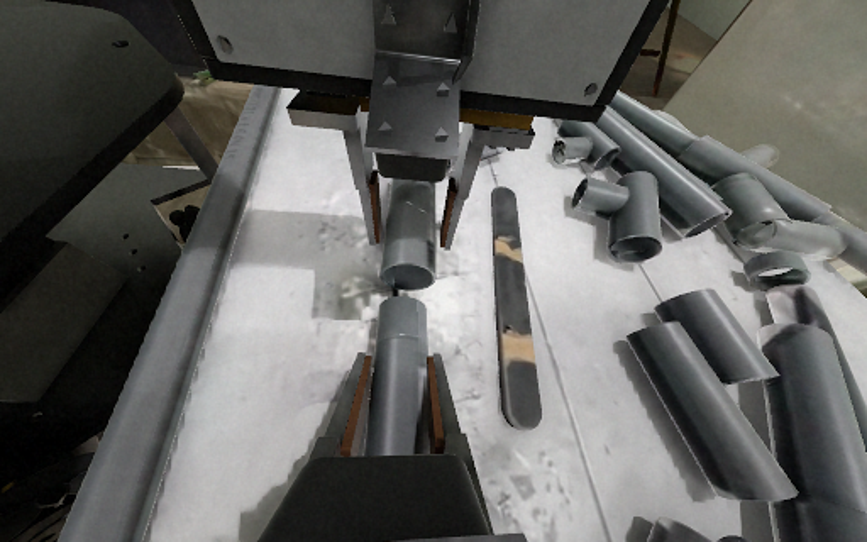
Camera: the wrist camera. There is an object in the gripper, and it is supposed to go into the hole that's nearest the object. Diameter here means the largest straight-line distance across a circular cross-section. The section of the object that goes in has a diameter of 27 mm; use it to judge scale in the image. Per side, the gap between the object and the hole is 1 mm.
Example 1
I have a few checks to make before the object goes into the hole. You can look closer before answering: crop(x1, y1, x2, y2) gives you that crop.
crop(190, 190, 500, 500)
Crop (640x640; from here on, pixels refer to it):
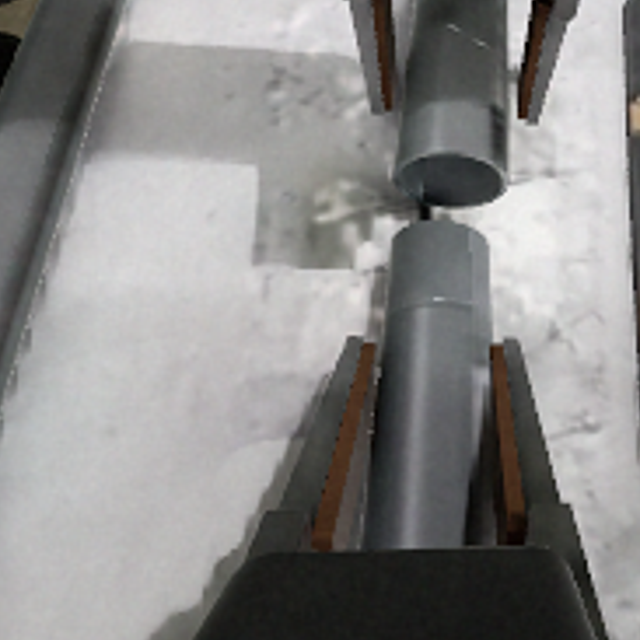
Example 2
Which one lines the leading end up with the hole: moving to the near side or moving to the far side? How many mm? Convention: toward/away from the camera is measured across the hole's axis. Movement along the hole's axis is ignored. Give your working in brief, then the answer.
Leading end at (440, 247), hole at (451, 181)
Gap along the axis ≈ 18.1 mm
Pushed straight in, it lands at (444, 189)
Its miss has a component of 8.5 px to the far side
Scale that way ≈ 1.69 px/mm
Offset = 8.5 / 1.69 = 5.0 mm
Final answer: near side, 5.0 mm
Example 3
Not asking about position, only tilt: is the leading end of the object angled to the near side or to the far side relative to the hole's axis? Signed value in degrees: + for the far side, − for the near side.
9
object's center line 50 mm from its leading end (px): (428, 450)
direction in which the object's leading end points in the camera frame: [-0.03, -0.77, 0.64]
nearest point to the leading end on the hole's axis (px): (447, 240)
